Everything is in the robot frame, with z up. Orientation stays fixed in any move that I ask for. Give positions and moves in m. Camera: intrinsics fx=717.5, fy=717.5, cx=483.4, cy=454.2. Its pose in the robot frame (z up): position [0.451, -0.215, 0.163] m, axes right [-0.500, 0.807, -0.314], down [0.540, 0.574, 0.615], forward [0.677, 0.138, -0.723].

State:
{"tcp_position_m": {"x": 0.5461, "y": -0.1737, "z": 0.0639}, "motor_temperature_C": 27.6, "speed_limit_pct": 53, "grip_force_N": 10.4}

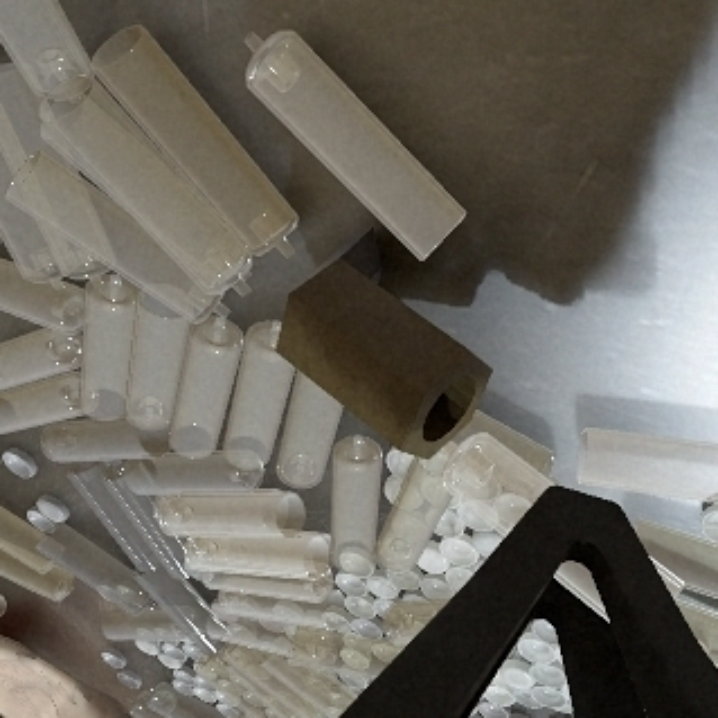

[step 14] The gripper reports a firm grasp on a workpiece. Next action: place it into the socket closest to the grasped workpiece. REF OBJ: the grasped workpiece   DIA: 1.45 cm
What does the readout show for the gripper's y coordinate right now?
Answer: -0.1737
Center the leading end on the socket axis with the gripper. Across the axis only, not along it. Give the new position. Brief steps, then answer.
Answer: Now at {"x": 0.5461, "y": -0.1737, "z": 0.0639}
Move by {"x": -0.0034, "y": 0.0011, "z": -0.0057}
x: 0.5461 - 0.0034 = 0.5427
y: -0.1737 + 0.0011 = -0.1726
z: 0.0639 - 0.0057 = 0.0582
So: {"x": 0.5427, "y": -0.1726, "z": 0.0582}
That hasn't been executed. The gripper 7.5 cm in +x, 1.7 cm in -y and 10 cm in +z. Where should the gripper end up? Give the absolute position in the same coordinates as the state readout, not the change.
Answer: {"x": 0.6211, "y": -0.1907, "z": 0.1639}
